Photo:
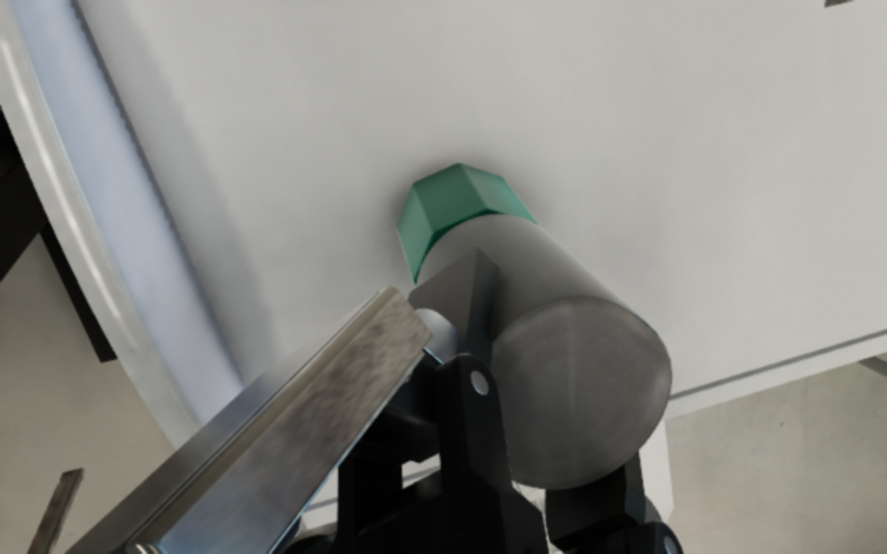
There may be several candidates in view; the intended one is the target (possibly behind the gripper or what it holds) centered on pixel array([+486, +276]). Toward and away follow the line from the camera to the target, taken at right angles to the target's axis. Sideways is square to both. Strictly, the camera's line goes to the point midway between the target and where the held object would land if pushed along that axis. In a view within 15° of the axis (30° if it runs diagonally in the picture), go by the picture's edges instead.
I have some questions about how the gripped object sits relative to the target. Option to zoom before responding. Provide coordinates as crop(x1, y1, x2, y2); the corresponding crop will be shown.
crop(220, 110, 640, 530)
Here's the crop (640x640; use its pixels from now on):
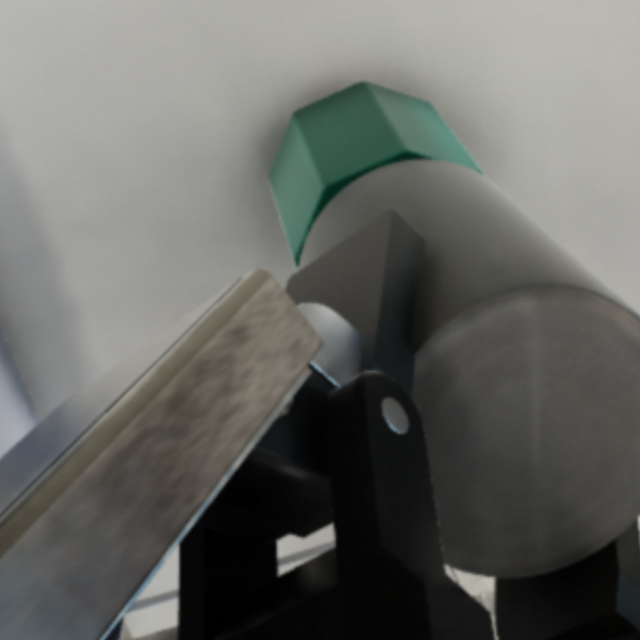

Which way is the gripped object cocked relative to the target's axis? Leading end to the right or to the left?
left

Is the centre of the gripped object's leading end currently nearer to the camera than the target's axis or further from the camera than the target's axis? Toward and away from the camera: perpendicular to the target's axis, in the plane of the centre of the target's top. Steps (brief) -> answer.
Leading end at (414, 271), target at (404, 253)
Gap along the axis ≈ 2.8 mm
Pushed straight on, it lands at (410, 264)
Its miss has a component of 12.3 px further from the camera
Scale that way ≈ 4.74 px/mm
Offset = 12.3 / 4.74 = 2.6 mm
Answer: further

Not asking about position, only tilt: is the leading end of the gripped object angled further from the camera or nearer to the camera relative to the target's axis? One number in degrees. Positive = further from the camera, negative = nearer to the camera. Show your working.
If it were straight, the gripped object would be seen about 31° from end-on
It's seen about 26° from end-on
Its rear end leans 31 - 26 = 5° nearer to the camera, so its leading end points further from the camera
Answer: 5
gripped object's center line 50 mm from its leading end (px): (502, 399)
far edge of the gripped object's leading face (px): (461, 362)
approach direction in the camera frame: [-0.18, -0.44, 0.88]
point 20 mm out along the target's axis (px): (431, 307)
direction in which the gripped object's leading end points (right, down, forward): [-0.19, -0.35, 0.92]
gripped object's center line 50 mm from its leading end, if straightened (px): (495, 431)
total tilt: 6°
